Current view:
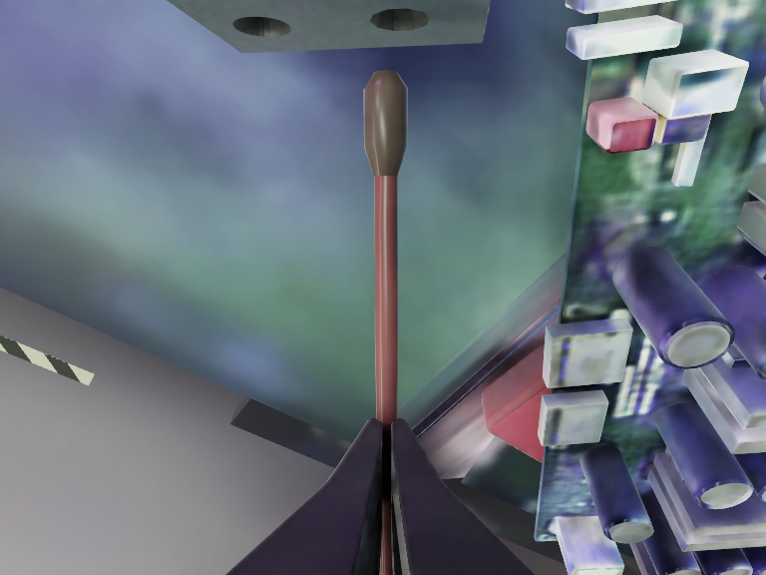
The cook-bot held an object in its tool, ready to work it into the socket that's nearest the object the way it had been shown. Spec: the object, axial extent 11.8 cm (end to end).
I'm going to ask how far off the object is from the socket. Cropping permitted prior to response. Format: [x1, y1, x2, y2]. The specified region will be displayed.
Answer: [310, 0, 580, 270]
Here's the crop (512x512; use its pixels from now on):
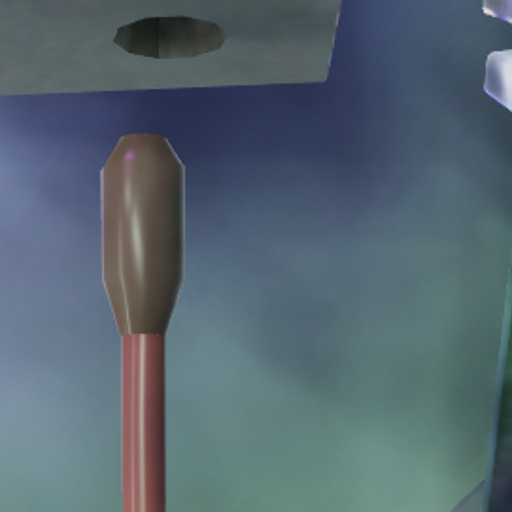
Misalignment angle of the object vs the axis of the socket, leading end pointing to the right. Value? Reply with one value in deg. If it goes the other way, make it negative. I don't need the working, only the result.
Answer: 0
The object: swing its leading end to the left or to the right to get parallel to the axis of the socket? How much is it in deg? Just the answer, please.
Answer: 0°
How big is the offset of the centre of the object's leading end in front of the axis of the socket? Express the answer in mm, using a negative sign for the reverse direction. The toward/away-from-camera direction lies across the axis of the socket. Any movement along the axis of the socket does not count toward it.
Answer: 1.9
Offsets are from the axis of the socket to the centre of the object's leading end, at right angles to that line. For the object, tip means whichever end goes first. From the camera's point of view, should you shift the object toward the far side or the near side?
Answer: The far side
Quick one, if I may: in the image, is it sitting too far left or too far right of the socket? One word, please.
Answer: left
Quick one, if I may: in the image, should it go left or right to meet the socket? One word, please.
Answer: right
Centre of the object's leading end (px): (142, 139)
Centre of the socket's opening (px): (170, 38)
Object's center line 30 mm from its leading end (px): (143, 428)
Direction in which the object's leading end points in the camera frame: [-0.01, -0.98, -0.17]
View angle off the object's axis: 76°
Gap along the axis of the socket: 10.4 mm
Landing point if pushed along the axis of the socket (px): (142, 32)
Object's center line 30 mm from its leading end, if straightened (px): (141, 428)
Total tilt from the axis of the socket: 0°
